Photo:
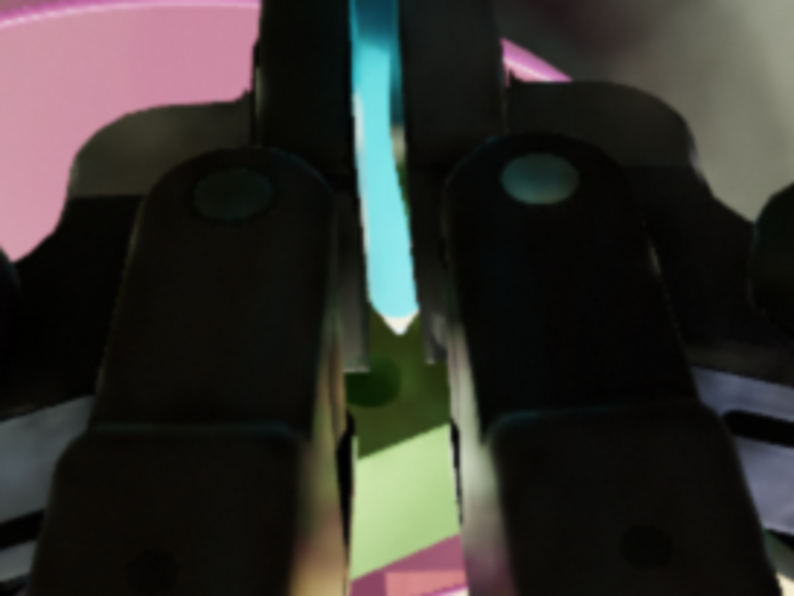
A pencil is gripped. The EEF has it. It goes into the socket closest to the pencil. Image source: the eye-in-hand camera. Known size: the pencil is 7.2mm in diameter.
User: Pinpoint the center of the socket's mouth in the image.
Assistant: (367, 378)

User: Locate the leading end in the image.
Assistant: (399, 330)

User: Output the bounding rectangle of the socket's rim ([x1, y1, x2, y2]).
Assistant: [332, 350, 402, 407]

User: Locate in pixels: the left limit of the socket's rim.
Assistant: (332, 371)

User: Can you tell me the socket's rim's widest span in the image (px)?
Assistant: 70 px

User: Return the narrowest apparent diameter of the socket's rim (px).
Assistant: 57 px

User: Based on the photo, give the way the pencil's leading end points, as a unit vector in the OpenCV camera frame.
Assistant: [-0.02, 0.39, 0.92]

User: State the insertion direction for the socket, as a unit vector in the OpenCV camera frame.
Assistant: [-0.16, 0.64, 0.75]

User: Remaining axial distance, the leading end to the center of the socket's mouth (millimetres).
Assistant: 15 mm

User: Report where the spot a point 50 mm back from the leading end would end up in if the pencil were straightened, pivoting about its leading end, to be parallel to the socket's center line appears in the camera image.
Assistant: (456, 64)

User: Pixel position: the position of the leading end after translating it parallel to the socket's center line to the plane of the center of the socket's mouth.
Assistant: (385, 394)

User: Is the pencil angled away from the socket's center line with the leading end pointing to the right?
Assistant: Yes

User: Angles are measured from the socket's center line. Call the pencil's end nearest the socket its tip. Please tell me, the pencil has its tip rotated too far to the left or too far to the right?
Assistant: Too far to the right.

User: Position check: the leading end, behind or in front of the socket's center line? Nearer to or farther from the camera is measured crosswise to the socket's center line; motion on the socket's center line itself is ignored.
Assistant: In front

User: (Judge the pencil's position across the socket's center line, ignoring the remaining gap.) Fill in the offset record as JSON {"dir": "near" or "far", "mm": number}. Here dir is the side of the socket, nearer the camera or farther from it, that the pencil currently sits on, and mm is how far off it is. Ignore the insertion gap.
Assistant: {"dir": "near", "mm": 2}

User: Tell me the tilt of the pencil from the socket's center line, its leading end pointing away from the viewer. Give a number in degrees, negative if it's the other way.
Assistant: +18

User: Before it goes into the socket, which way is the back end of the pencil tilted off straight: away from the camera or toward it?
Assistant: The back end is tilted 18° toward the camera.
